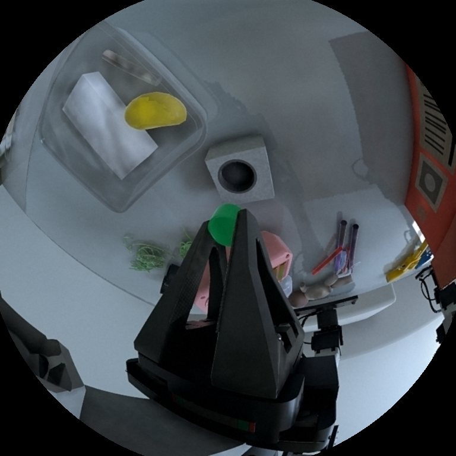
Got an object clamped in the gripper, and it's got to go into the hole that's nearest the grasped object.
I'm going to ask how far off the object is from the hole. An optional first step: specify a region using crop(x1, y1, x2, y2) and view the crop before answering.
crop(170, 110, 300, 240)
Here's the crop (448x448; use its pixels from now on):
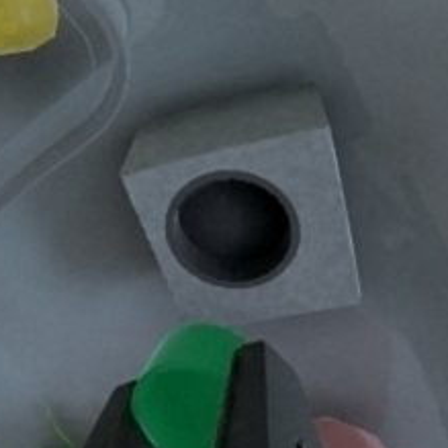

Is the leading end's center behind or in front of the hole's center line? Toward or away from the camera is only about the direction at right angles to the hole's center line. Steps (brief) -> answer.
Leading end at [211, 377], hole at [232, 233]
Gap along the axis ≈ 27.8 mm
Pushed straight in, it lands at [219, 280]
Its miss has a component of 48.2 px away from the viewer
Scale that way ≈ 4.08 px/mm
Offset = 48.2 / 4.08 = 11.8 mm
So: behind

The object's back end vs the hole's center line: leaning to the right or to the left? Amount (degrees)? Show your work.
Leading end at [211, 377]
10 mm back along its center line: [196, 413]
If it were straight, that would be at [207, 422]
The difference has a component of 12.3 px to the left
At about 6.26 px/mm, that's 12.3 / 6.26 = 2.0 mm
Its back end leans asin(2.0 / 10) = 12° that way, so its leading end points to the right
So: left, 12 degrees

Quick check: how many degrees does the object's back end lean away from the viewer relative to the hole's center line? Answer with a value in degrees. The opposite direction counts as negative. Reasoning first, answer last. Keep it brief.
If it were straight, the object would be seen about 47° from end-on
It's seen about 38° from end-on
Its back end leans 47 - 38 = 9° toward the viewer, so its leading end points away from the viewer
So: -9

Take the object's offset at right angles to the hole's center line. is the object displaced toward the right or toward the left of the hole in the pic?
toward the left

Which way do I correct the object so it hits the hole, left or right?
right

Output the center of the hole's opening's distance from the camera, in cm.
11.3 cm

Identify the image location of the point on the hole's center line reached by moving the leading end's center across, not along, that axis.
[227, 327]
